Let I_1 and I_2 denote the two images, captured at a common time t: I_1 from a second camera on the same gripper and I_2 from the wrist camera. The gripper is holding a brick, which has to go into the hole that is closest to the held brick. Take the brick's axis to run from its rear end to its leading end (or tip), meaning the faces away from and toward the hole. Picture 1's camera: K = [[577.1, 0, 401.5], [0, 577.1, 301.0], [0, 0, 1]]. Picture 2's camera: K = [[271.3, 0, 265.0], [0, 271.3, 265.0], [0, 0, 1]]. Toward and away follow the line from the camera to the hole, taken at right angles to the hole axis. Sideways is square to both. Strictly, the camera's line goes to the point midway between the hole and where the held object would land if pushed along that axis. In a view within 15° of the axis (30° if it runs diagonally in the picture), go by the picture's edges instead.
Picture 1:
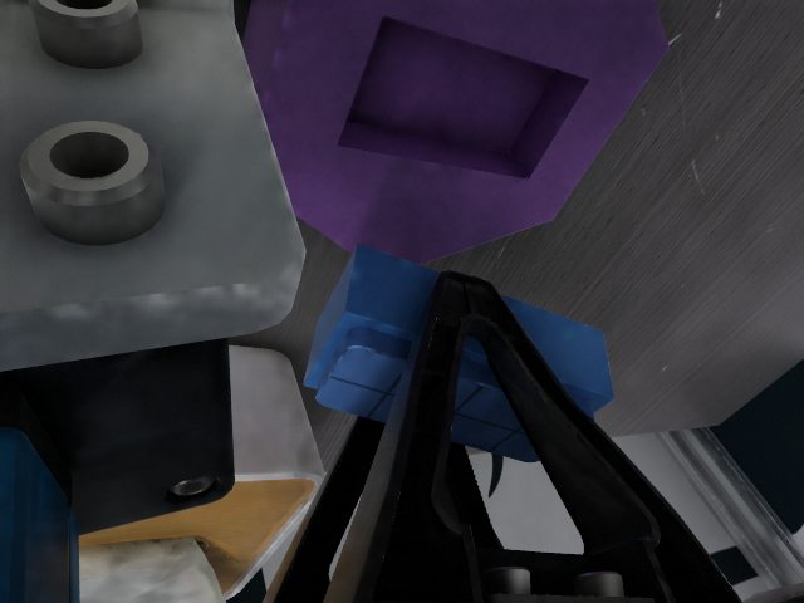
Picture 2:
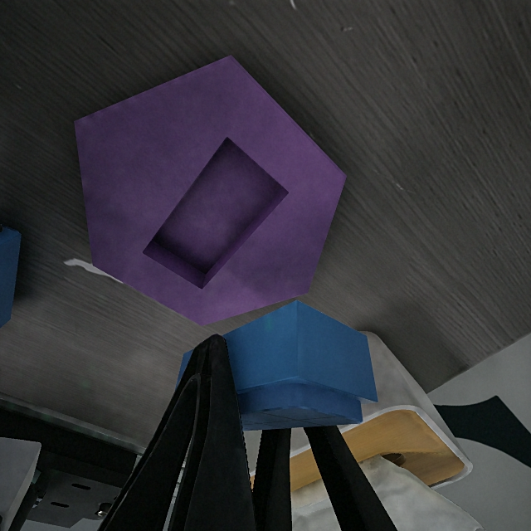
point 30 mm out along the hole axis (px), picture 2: (203, 254)

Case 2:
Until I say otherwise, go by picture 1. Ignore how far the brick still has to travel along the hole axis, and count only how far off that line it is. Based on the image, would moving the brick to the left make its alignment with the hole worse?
Yes

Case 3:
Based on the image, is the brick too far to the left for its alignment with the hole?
Yes
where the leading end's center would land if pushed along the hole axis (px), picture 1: (395, 209)
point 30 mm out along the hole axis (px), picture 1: (519, 176)

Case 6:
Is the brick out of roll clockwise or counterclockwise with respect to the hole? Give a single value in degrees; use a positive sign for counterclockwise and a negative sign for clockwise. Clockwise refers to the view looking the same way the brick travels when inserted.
+1
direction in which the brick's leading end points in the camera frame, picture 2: [0.06, -0.80, 0.60]
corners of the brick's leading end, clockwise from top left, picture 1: (358, 242), (604, 330), (531, 389), (317, 321)
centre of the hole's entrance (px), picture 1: (468, 111)
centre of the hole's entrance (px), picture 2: (212, 223)
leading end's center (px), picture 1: (456, 326)
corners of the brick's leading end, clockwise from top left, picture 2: (183, 353), (297, 299), (367, 335), (245, 371)
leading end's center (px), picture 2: (263, 345)

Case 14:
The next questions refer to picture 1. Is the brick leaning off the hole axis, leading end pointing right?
yes
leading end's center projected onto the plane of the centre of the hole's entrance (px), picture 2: (258, 276)
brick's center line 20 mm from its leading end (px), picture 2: (260, 407)

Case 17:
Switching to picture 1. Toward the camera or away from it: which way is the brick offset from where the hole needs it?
Away

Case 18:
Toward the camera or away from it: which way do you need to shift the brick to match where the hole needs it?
Toward

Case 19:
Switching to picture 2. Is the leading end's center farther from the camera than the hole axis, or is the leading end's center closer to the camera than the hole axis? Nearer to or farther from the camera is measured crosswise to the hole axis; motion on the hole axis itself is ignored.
farther

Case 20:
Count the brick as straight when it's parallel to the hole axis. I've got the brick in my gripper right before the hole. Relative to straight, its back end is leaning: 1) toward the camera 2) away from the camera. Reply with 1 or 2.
2

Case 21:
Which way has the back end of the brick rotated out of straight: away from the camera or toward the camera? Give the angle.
Away from the camera, 24°
